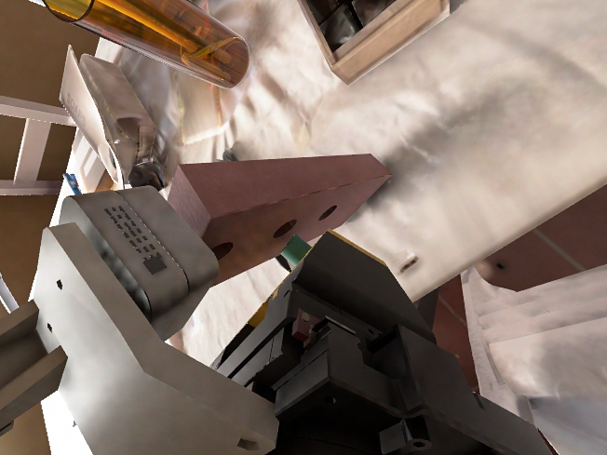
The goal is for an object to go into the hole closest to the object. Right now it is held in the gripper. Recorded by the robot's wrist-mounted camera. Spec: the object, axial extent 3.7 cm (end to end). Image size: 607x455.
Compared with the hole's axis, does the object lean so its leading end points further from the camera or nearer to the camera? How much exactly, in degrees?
14° nearer

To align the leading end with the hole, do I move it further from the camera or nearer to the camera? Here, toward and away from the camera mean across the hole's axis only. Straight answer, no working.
Nearer

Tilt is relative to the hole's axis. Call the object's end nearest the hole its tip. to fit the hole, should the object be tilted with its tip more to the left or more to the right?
right

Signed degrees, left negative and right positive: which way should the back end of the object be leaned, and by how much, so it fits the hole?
-14°

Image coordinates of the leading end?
x=287, y=243

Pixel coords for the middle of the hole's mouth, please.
x=285, y=228

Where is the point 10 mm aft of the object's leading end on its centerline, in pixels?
x=300, y=253

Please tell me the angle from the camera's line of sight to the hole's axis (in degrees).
74

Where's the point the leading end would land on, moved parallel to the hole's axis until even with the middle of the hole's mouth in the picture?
x=282, y=236

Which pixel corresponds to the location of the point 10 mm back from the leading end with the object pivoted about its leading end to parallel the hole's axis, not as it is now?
x=297, y=256
